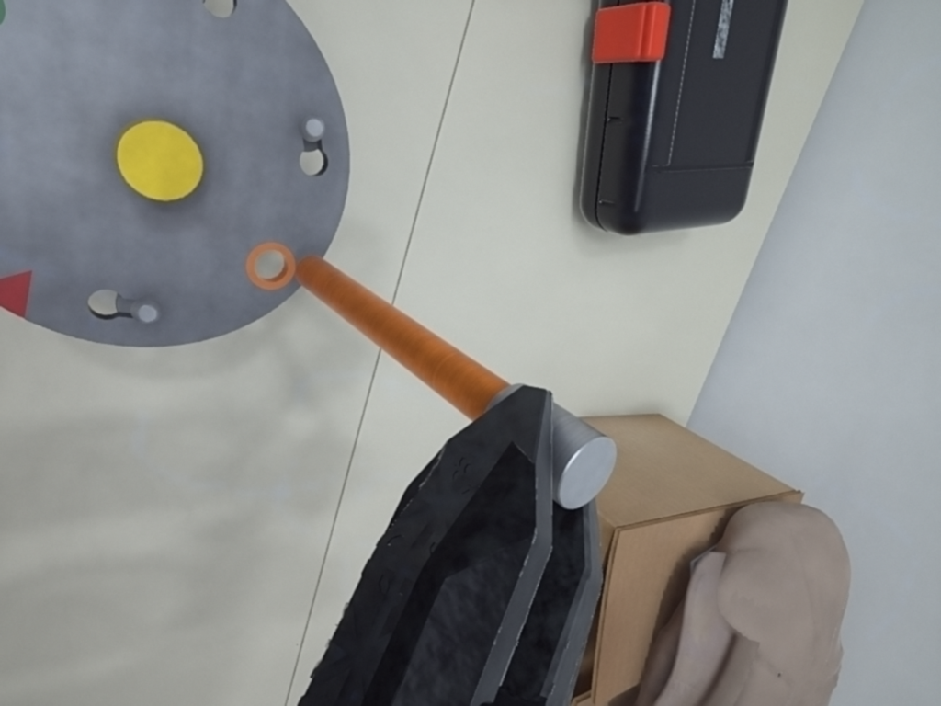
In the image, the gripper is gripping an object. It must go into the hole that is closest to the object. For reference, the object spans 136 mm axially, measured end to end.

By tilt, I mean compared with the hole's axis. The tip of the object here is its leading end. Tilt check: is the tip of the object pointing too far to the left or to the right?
left

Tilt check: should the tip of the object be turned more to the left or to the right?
right

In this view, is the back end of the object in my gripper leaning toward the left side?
No

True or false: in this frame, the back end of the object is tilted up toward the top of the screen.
False

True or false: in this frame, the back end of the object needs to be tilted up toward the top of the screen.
True

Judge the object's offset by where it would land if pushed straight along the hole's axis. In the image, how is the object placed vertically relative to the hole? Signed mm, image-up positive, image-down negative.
+3.0 mm

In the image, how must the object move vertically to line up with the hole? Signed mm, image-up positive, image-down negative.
-3.0 mm

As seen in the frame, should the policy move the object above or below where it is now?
Below

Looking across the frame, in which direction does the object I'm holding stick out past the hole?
To the right.

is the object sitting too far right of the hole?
yes

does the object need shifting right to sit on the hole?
no
